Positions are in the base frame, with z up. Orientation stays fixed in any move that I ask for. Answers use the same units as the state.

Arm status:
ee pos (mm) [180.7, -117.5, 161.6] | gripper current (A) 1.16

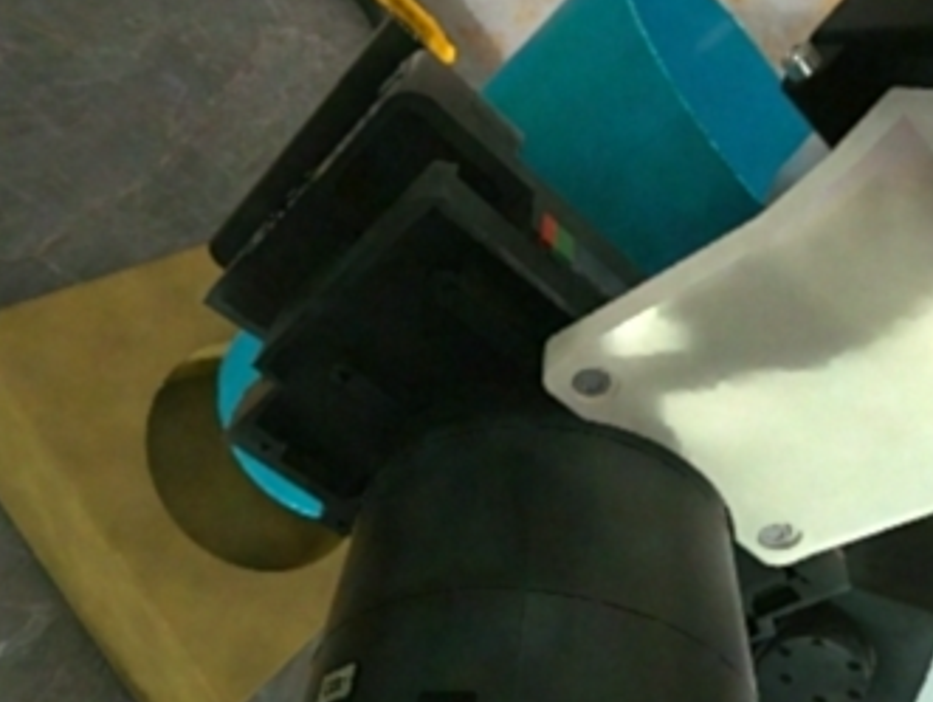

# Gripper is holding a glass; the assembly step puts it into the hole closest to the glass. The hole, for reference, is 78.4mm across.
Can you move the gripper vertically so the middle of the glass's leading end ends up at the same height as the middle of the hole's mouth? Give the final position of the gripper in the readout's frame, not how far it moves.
[180.7, -117.5, 153.2]
